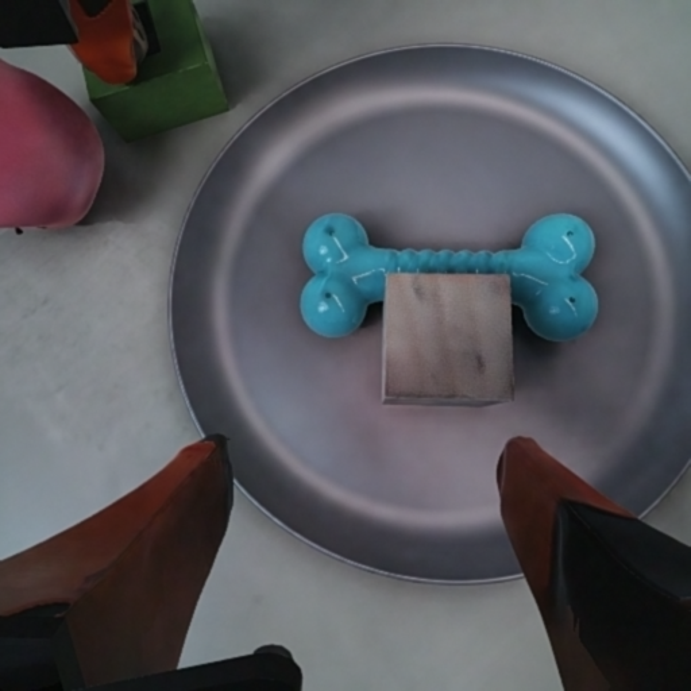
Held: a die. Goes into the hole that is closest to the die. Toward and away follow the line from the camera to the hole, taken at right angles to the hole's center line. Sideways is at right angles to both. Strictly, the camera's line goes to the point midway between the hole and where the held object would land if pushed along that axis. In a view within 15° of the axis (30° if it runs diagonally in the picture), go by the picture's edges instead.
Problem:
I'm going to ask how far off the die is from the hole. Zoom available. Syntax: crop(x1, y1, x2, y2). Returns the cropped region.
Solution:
crop(40, 0, 230, 190)
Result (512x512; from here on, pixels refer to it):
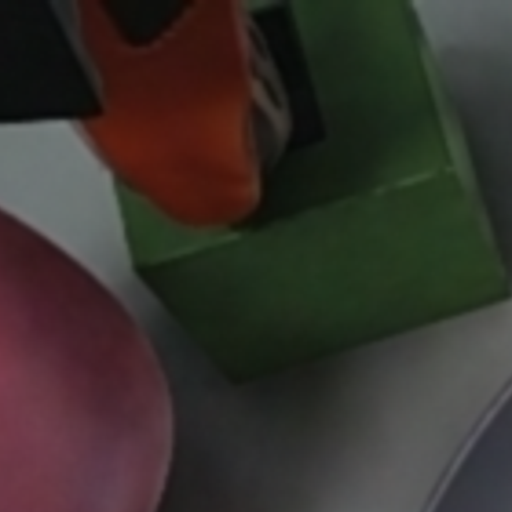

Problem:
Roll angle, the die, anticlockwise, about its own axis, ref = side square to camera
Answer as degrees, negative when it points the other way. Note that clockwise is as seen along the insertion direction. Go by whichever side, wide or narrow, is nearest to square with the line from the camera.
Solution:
-22

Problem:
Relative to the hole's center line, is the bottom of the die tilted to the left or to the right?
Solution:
right

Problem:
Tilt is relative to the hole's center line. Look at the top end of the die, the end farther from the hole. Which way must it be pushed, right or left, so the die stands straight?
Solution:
Right

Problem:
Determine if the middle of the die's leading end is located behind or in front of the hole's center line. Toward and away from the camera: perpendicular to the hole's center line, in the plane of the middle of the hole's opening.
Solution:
in front

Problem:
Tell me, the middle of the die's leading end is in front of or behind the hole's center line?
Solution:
in front
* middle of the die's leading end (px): (218, 133)
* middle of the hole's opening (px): (221, 95)
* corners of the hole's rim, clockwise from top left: (125, 56), (284, 6), (319, 136), (156, 187)
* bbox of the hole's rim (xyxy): [125, 6, 319, 187]
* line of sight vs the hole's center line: 50°
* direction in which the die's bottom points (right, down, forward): [0.16, 0.13, 0.98]
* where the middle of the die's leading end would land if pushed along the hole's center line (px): (228, 148)
